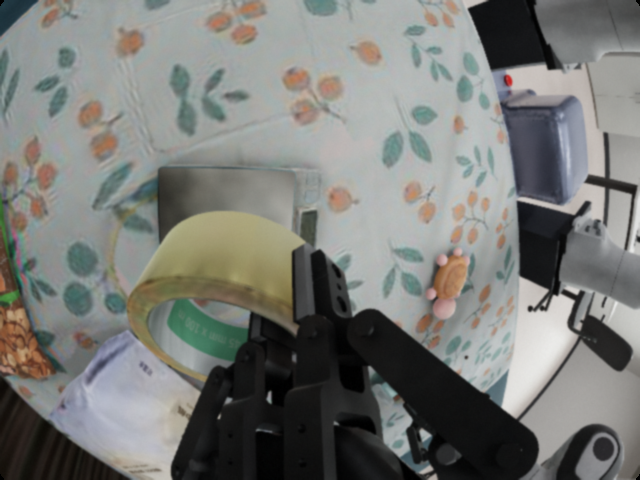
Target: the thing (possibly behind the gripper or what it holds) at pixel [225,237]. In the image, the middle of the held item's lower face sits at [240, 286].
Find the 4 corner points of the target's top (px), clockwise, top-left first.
[157, 166], [297, 170], [289, 295], [165, 300]
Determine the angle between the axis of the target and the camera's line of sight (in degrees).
15
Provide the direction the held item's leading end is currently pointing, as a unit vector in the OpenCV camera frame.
[-0.01, -0.60, 0.80]
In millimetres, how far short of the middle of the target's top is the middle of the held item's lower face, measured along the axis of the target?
Unclear at this size: roughly 30 to 50 mm. A closer look would settle it.
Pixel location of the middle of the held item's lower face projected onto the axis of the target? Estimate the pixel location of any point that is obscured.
[227, 259]
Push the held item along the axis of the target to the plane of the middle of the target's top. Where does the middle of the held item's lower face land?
[235, 258]
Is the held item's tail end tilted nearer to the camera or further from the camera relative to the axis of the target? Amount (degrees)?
21° further
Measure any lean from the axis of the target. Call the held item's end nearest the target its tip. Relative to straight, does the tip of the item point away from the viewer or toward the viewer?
toward
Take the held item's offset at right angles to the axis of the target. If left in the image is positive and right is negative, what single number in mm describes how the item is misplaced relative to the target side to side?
-5.1 mm
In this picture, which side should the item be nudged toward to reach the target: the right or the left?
It should be nudged toward the left.
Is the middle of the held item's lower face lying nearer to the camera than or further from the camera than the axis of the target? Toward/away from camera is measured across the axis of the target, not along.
further
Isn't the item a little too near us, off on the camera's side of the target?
No
